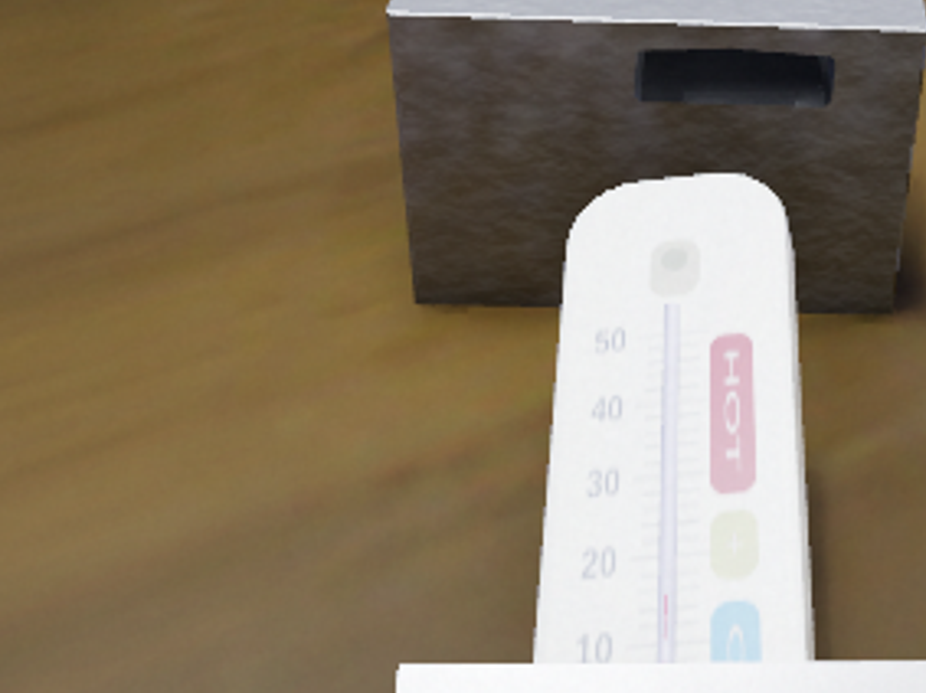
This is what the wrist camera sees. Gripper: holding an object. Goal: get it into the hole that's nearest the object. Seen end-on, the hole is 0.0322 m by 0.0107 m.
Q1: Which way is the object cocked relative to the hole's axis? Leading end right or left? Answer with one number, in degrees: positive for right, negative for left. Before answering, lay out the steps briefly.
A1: Leading end at (681, 193)
50 mm back along its center line: (677, 520)
If it were straight, that would be at (671, 458)
The difference has a component of 5.3 px right
At about 8.53 px/mm, that's 5.3 / 8.53 = 0.6 mm
Its rear end leans asin(0.6 / 50) = 1° that way, so its leading end points left
Answer: -1

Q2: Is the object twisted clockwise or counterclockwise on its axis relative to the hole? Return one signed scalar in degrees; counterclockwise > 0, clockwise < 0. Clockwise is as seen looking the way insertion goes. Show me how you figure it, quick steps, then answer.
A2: Across its leading end, its midline runs from (609, 201) to (753, 185)
Matched to the hole, that would run from (607, 192) to (754, 194)
So it's rolled about 11° counterclockwise
Answer: 11

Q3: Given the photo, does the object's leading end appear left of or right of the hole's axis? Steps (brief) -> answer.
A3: Leading end at (681, 193), hole at (734, 76)
Gap along the axis ≈ 28.8 mm
Pushed straight in, it lands at (685, 84)
Its miss has a component of 48.8 px left
Scale that way ≈ 6.22 px/mm
Offset = 48.8 / 6.22 = 7.8 mm
Answer: Left

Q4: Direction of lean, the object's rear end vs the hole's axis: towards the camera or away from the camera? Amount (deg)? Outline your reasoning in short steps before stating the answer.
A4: Leading end at (681, 193)
50 mm back along its center line: (677, 520)
If it were straight, that would be at (671, 458)
The difference has a component of 72.3 px away from the camera
At about 5.9 px/mm, that's 72.3 / 5.9 = 12.3 mm
Its rear end leans asin(12.3 / 50) = 14° that way, so its leading end points towards the camera
Answer: 14° away
